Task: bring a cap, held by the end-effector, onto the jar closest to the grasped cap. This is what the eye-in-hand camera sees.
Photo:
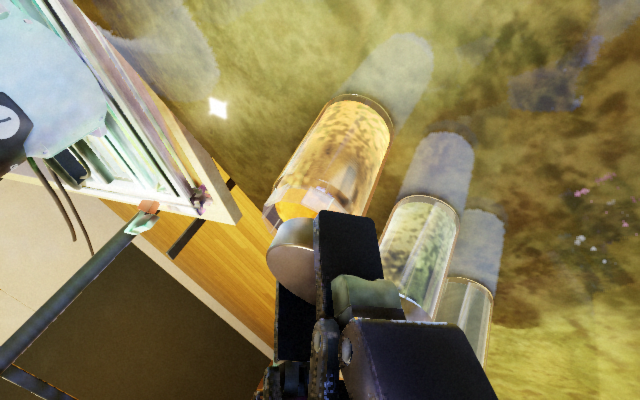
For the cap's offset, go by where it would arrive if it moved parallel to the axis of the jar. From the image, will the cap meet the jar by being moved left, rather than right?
Yes

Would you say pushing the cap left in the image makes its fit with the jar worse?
No
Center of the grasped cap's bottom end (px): (327, 255)
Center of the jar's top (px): (302, 233)
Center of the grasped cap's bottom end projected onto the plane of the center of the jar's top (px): (331, 248)
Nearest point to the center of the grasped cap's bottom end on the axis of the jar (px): (298, 240)
